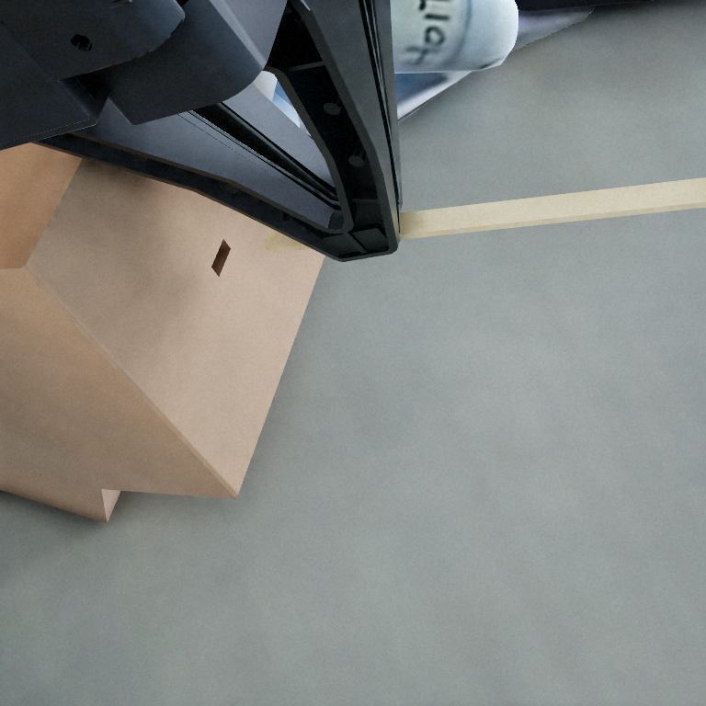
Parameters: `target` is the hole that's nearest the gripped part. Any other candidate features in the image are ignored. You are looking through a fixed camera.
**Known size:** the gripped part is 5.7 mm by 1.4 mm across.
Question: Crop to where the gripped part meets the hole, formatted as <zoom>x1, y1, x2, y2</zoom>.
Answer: <zoom>190, 190, 300, 300</zoom>
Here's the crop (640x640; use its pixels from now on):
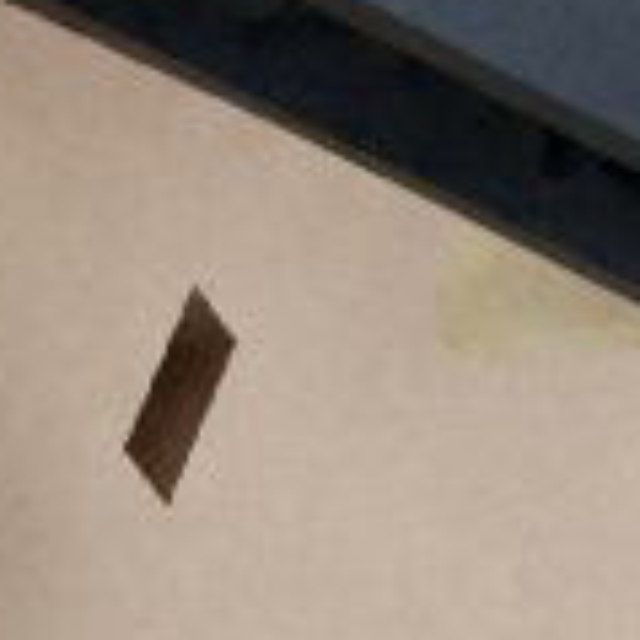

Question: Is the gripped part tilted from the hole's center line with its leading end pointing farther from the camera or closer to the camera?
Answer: Closer
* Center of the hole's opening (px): (180, 395)
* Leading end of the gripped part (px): (441, 297)
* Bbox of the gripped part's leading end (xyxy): [416, 232, 465, 363]
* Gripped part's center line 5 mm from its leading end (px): (567, 283)
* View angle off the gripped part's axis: 62°
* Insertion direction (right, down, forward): [-0.89, 0.00, 0.46]

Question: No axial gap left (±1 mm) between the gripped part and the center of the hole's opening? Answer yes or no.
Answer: No
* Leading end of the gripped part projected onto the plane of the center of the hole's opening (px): (178, 311)
